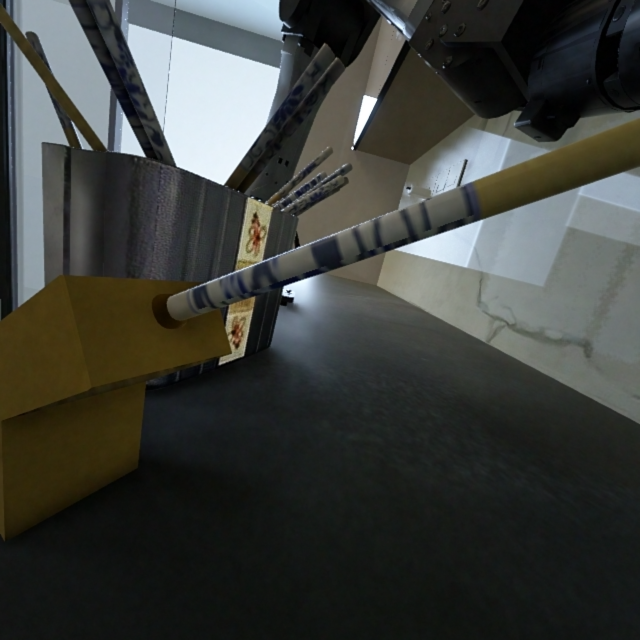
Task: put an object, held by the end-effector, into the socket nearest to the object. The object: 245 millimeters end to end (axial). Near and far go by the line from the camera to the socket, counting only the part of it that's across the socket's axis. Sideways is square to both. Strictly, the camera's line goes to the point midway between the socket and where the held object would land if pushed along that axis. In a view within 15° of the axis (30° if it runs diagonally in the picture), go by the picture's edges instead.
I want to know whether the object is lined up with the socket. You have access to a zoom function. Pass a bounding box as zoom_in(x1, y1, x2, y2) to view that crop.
zoom_in(90, 230, 240, 380)
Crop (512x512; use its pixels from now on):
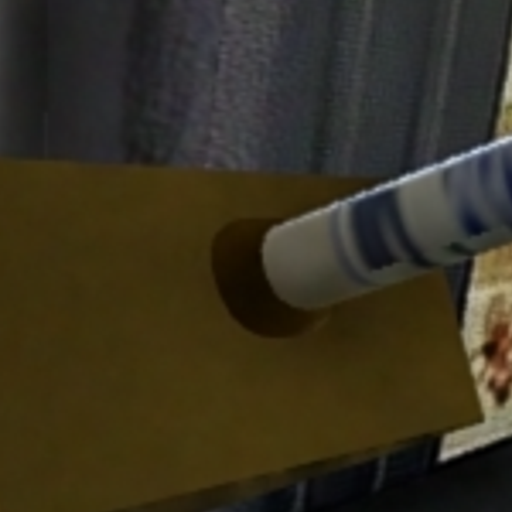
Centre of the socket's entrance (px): (275,276)
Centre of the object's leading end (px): (295,269)
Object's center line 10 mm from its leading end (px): (397,232)
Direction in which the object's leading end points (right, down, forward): [-0.91, 0.25, 0.34]
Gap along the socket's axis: 2.6 mm
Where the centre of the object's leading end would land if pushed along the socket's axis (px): (273,279)
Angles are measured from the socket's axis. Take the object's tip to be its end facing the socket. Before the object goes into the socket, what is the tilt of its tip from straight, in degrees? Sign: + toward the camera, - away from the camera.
+5°
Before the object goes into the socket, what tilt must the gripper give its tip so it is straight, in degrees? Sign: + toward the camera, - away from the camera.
-5°
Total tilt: 7°
